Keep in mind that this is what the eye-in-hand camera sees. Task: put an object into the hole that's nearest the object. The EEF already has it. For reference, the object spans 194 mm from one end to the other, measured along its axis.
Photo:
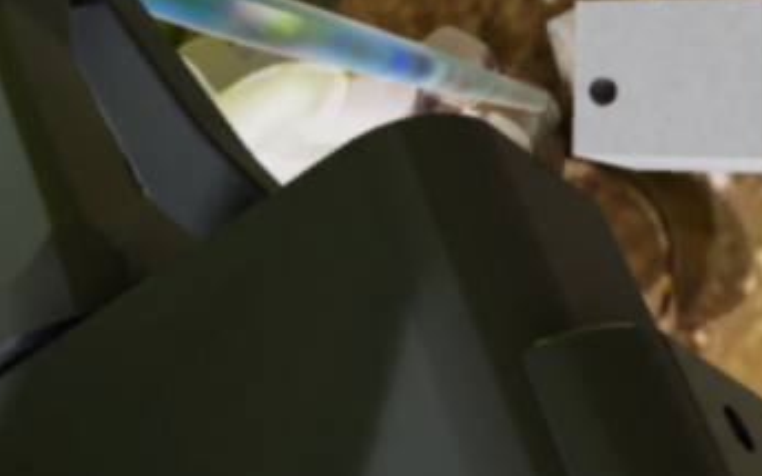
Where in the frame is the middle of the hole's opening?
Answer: (603, 91)

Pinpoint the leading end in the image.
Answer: (540, 101)

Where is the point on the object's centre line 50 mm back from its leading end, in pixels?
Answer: (434, 72)

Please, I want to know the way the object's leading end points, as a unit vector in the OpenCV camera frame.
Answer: [0.44, 0.21, 0.87]

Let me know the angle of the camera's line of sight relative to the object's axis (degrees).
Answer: 20°

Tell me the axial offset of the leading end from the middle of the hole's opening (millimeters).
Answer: 53.7 mm

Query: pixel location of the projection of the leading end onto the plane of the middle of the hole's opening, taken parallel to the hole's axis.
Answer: (629, 128)

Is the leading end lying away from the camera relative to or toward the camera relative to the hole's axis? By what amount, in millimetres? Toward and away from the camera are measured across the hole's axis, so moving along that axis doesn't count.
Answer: toward, 7.7 mm

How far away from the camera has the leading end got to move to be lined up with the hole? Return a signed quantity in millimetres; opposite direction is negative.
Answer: 7.7

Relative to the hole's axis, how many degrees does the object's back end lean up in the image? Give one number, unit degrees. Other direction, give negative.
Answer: 0

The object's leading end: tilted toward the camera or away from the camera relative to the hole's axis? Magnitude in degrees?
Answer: away, 1°
